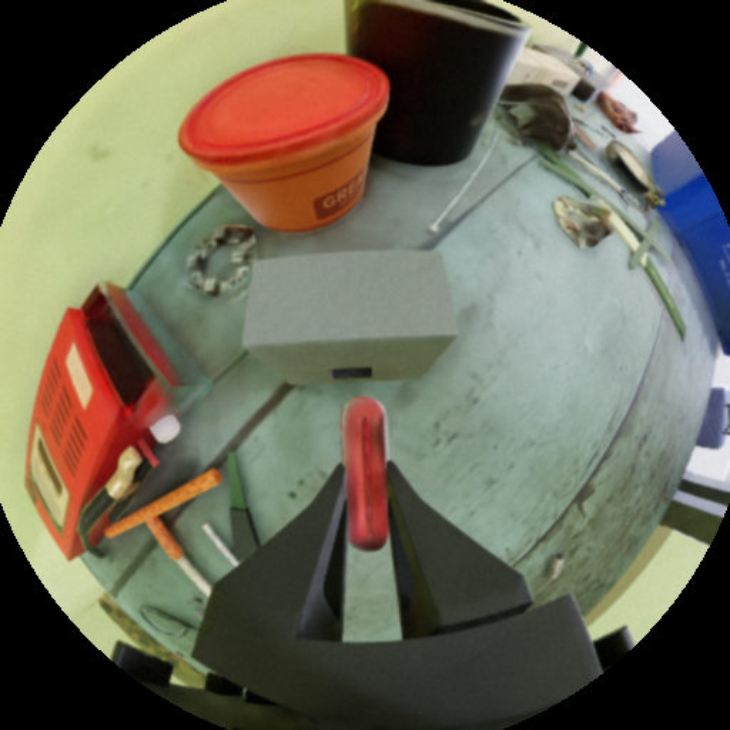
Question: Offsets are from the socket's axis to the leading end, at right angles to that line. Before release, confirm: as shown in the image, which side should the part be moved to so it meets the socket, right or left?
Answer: Left

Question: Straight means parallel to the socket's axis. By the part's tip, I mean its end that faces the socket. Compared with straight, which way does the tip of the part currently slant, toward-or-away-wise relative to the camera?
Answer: Toward the camera
